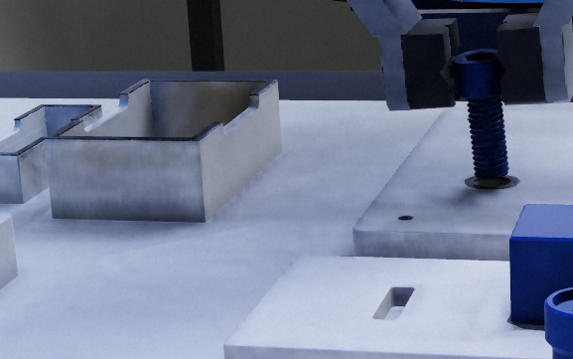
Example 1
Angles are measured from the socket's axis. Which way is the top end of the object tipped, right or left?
It's tipped left.
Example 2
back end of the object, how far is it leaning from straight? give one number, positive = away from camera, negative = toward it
-4.4°
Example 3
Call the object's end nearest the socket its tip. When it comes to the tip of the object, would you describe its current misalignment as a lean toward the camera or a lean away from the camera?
Away
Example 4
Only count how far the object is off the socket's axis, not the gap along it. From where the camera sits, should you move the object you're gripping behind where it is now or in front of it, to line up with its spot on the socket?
Behind
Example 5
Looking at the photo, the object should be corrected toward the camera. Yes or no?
No
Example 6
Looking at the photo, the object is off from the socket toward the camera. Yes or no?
Yes
